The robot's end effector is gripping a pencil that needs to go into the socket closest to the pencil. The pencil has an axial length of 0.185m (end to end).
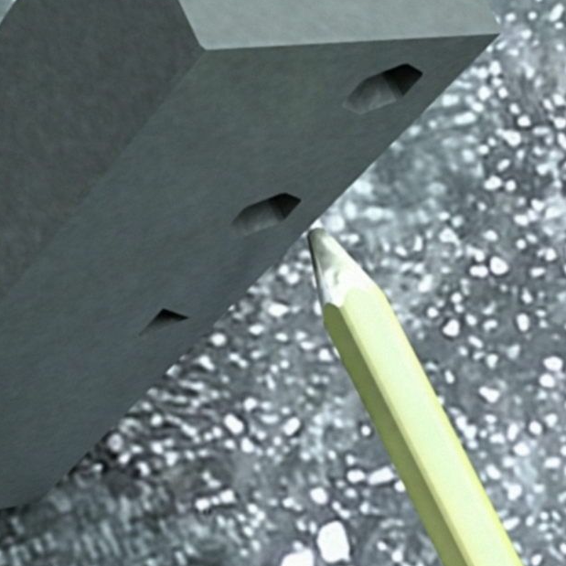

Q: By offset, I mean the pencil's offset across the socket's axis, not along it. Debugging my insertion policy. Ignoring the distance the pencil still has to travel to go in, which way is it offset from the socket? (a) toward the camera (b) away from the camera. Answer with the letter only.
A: a
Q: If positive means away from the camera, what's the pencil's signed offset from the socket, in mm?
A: -4.7 mm
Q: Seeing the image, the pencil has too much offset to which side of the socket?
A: The right
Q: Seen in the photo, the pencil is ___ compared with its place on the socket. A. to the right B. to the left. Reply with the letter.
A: A
